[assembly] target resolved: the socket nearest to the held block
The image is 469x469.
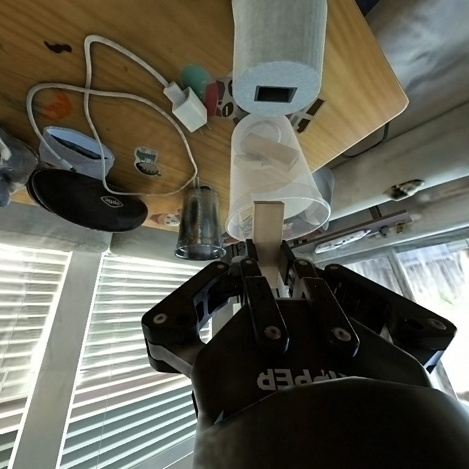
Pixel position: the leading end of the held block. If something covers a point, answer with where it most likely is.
(268, 202)
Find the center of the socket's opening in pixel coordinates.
(274, 94)
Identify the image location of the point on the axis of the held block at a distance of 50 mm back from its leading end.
(265, 259)
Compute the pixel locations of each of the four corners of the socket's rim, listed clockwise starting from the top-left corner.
(259, 87), (294, 88), (287, 101), (256, 100)
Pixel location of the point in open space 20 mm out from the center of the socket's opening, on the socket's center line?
(272, 123)
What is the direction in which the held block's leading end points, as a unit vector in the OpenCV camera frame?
[0.00, -0.95, -0.31]
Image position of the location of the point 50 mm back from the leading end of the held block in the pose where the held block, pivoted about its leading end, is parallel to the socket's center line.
(264, 263)
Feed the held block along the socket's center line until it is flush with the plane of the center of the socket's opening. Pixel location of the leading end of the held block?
(274, 98)
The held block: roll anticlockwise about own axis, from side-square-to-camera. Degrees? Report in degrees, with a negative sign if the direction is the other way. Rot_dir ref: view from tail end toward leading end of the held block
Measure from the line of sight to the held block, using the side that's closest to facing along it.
-9.7
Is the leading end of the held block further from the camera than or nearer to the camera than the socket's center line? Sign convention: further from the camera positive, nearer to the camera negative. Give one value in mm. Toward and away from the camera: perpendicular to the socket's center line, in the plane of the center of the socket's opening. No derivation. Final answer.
4
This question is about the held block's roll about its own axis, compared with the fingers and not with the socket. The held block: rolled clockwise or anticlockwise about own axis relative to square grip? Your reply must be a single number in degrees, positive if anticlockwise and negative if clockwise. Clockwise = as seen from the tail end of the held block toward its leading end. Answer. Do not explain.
0.3
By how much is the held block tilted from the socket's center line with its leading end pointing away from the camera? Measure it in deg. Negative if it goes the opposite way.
-13.0
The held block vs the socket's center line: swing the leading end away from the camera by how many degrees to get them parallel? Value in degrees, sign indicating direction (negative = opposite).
13.0
